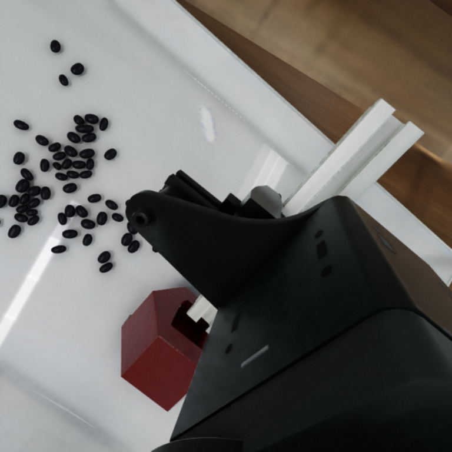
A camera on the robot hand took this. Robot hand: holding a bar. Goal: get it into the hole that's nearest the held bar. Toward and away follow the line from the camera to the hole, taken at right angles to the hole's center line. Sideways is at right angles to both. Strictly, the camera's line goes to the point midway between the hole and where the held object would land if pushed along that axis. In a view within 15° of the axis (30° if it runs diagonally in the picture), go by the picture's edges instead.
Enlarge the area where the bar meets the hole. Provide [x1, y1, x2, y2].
[140, 280, 270, 410]
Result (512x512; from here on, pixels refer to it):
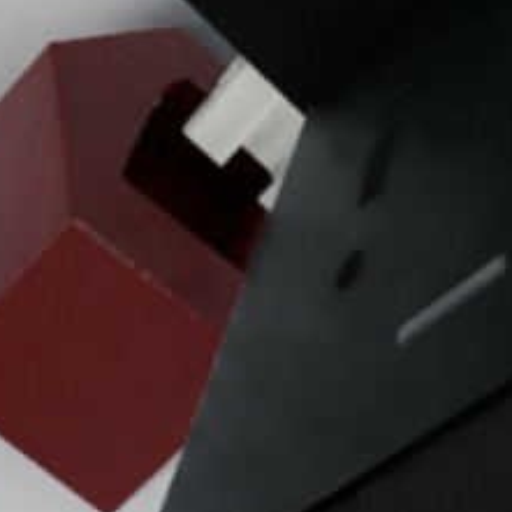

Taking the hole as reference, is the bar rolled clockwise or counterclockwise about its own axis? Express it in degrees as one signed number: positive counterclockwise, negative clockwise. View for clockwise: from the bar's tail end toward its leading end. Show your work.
Across its leading end, its midline runs from (213, 88) to (325, 190)
Matched to the hole, that would run from (209, 93) to (328, 183)
So it's rolled about 8° clockwise
Final answer: -8

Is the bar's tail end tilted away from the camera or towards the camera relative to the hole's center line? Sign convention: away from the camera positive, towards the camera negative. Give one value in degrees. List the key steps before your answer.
If it were straight, the bar would be seen about 61° from end-on
It's seen about 55° from end-on
Its tail end leans 61 - 55 = 6° towards the camera, so its leading end points away from the camera
Final answer: -6
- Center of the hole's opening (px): (214, 168)
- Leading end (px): (269, 139)
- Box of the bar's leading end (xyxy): [177, 48, 347, 246]
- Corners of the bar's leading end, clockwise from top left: (243, 48), (347, 142), (299, 246), (177, 134)
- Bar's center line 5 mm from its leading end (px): (290, 116)
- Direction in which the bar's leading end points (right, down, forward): [-0.61, 0.73, 0.31]
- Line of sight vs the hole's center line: 58 degrees
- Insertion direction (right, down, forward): [-0.65, 0.73, 0.23]
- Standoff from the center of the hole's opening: 10.7 mm
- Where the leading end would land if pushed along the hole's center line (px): (220, 188)
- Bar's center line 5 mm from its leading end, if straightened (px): (292, 115)
